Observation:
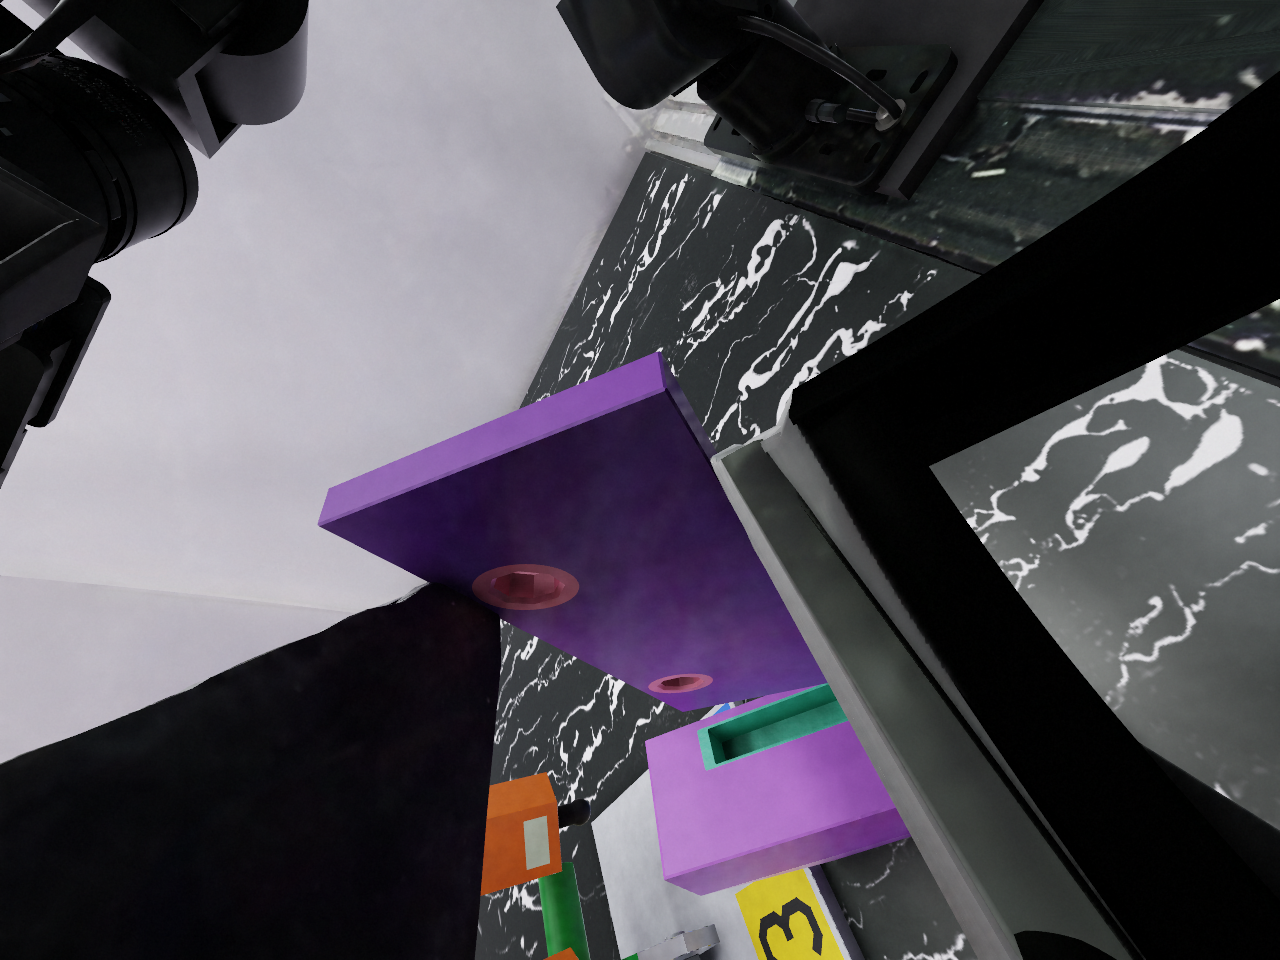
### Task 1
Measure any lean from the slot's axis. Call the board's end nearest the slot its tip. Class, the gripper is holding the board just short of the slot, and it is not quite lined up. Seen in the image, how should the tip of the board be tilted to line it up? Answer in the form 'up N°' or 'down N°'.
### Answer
down 11°
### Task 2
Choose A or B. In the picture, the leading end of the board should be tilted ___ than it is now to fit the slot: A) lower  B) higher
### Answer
A
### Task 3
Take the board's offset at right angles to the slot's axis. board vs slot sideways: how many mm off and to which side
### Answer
0.9 mm, left
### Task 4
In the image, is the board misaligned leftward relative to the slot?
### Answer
Yes
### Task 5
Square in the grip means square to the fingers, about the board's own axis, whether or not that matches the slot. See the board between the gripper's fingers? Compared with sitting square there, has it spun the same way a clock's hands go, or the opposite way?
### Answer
It has spun the same way as a clock's hands, by 9°.
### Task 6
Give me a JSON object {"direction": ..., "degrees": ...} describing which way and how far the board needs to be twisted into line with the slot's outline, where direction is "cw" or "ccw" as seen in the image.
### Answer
{"direction": "ccw", "degrees": 8}
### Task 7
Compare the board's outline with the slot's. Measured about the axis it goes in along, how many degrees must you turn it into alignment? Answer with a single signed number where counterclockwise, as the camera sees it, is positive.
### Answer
+8 degrees
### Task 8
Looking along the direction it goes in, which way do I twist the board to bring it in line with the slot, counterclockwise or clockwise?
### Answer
Twist it 8° counterclockwise.
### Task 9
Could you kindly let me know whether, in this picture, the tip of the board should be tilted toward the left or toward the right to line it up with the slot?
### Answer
The tip should be tilted toward the right.
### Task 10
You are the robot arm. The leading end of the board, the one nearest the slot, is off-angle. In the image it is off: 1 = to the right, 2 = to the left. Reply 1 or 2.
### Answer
2
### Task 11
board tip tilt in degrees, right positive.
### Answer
-2
